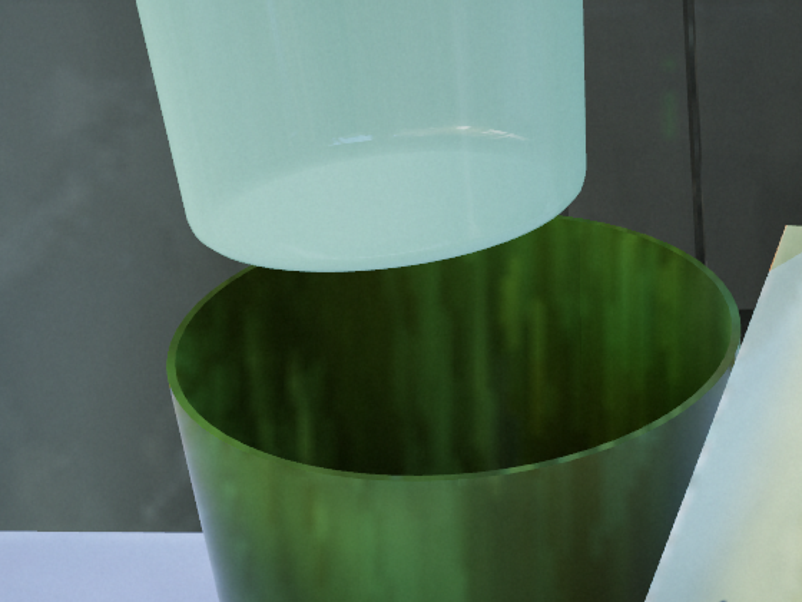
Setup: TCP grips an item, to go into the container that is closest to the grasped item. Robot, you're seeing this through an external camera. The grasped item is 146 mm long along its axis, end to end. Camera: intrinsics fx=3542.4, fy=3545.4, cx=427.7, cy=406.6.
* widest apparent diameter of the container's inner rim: 557 px
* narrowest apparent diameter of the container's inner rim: 256 px
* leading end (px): [388, 207]
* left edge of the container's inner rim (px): [174, 363]
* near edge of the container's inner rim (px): [467, 474]

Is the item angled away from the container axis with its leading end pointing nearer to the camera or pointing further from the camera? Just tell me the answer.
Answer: nearer

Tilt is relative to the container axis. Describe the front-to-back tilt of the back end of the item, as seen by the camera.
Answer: Leaning away from the camera
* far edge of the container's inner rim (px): [440, 219]
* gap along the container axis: 1.9 cm

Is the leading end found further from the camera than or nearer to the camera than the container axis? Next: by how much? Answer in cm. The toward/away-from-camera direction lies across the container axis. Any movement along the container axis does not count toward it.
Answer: further, 0.3 cm

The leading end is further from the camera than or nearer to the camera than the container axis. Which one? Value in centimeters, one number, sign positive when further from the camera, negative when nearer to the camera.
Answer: 0.3
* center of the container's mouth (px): [452, 337]

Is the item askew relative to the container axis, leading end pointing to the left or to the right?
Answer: right

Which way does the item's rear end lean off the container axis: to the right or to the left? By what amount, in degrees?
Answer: left, 2 degrees
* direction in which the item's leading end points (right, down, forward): [0.11, 0.92, 0.37]
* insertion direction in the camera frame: [0.08, 0.88, 0.47]
